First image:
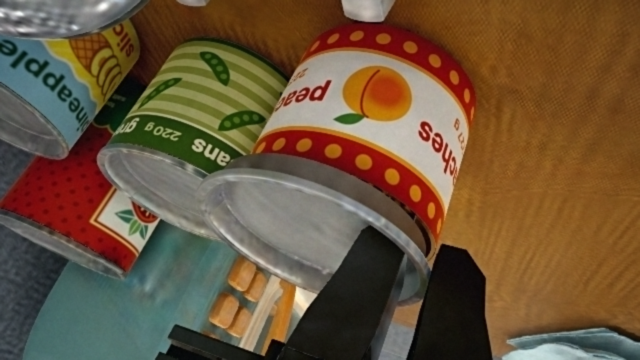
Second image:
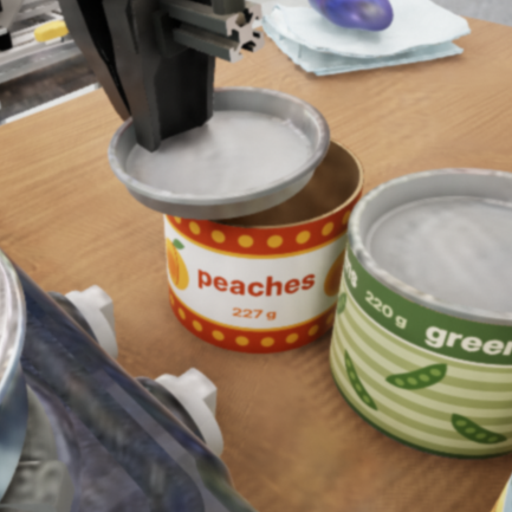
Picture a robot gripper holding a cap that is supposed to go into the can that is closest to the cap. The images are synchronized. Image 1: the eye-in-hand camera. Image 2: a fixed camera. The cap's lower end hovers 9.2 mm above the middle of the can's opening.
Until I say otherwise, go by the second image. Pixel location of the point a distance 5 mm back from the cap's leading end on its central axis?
[216, 148]
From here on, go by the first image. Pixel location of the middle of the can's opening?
[333, 219]
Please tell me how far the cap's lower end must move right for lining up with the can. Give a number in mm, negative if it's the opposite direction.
+3.4
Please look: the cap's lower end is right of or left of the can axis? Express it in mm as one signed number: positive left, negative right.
+3.4
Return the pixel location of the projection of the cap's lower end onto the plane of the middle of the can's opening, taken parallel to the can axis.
[331, 194]
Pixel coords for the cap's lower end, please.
[319, 222]
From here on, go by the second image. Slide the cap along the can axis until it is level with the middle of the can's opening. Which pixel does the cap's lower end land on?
[217, 187]
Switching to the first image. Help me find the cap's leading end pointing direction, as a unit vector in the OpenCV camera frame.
[0.36, -0.79, 0.49]
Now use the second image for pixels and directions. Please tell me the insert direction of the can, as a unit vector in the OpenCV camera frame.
[0.09, 0.75, 0.65]
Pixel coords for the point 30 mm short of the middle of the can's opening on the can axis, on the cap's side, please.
[264, 83]
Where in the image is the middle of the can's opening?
[260, 171]
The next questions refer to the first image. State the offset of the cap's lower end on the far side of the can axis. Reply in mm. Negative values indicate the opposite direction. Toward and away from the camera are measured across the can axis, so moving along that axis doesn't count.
-16.5
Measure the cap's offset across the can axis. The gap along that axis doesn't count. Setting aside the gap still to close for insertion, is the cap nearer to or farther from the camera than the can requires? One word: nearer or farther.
nearer
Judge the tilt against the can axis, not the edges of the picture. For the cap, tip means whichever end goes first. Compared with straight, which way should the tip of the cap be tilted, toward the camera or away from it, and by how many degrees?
Toward the camera, 3°
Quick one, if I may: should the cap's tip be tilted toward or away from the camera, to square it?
Toward
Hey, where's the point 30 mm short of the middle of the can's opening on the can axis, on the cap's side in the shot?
[296, 307]
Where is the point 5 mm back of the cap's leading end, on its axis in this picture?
[313, 237]
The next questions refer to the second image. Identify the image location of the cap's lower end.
[217, 162]
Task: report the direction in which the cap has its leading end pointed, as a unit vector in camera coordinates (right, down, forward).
[0.15, 0.73, 0.66]
